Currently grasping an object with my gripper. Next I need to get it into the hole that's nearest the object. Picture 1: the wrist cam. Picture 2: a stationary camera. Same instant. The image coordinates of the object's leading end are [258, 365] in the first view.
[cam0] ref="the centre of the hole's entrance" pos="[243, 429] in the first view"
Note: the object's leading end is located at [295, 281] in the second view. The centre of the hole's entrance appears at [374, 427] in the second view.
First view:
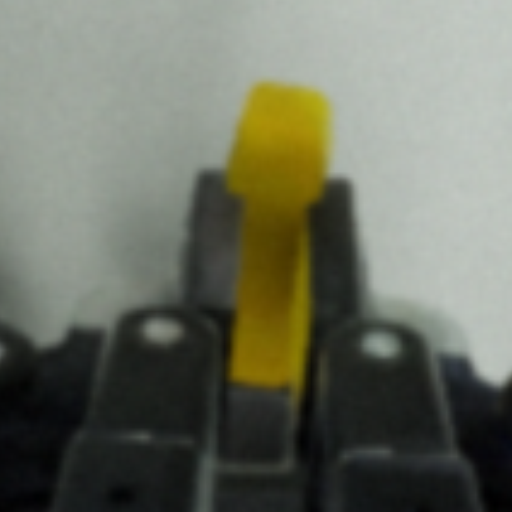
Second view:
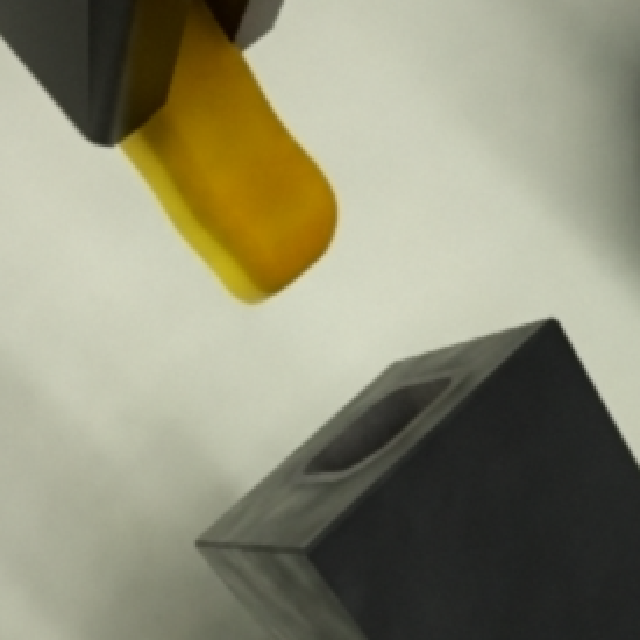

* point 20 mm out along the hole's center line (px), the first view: [248, 353]
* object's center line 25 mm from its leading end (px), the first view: [269, 259]
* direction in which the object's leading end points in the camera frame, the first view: [-0.08, 0.62, 0.78]
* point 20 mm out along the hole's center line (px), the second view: [265, 264]
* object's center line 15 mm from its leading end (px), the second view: [210, 143]
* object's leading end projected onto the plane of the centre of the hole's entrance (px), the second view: [384, 417]
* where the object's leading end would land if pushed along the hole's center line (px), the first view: [254, 428]

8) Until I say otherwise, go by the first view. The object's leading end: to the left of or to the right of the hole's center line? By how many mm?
right, 1.8 mm

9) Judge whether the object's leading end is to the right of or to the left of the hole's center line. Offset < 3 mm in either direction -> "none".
none

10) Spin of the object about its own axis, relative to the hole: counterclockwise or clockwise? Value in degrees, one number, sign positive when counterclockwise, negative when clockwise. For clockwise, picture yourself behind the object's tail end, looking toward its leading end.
-9

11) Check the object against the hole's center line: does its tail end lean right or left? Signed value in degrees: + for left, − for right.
-1

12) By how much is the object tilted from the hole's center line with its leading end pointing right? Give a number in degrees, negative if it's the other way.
-1

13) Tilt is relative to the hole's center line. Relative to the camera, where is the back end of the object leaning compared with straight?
Toward the camera

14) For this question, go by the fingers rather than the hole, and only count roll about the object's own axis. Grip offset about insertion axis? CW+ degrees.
+8°

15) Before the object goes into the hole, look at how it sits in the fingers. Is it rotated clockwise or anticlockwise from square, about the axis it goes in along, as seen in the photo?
It's rotated clockwise from square.
